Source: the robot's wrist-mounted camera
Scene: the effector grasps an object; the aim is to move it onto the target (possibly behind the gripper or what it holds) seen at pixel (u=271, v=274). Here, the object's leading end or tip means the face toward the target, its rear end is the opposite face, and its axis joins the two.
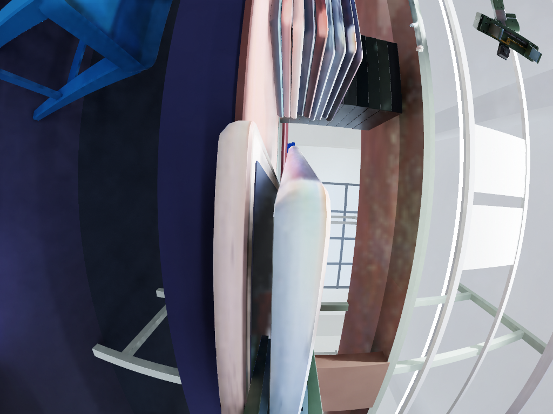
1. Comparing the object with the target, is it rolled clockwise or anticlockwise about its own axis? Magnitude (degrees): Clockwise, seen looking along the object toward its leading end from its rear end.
15° anticlockwise

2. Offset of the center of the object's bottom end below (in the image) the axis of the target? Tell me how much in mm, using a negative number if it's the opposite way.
-14.1

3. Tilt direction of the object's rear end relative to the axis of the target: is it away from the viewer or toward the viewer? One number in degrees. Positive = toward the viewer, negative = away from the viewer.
0

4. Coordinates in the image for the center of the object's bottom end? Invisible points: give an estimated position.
(282, 259)

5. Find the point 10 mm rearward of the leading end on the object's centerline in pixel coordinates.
(294, 260)

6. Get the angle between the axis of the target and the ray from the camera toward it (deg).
87

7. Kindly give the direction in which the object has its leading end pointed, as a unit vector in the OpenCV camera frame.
[-1.00, -0.04, 0.05]

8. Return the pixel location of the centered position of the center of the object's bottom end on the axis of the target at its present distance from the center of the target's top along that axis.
(282, 275)

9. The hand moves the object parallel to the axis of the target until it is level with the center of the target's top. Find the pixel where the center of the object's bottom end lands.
(271, 259)
